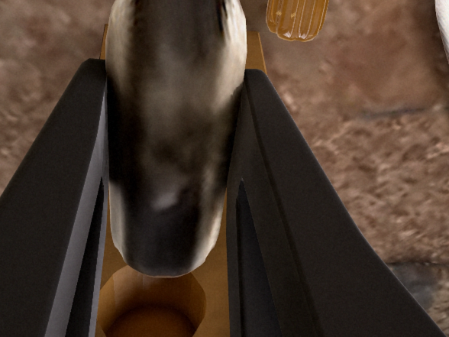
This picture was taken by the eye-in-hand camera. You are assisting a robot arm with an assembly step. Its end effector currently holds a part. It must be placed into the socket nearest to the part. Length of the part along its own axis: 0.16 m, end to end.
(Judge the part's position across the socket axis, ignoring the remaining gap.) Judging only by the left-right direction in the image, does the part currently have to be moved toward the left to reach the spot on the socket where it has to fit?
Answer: Yes
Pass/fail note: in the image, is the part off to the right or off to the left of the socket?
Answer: Off to the right
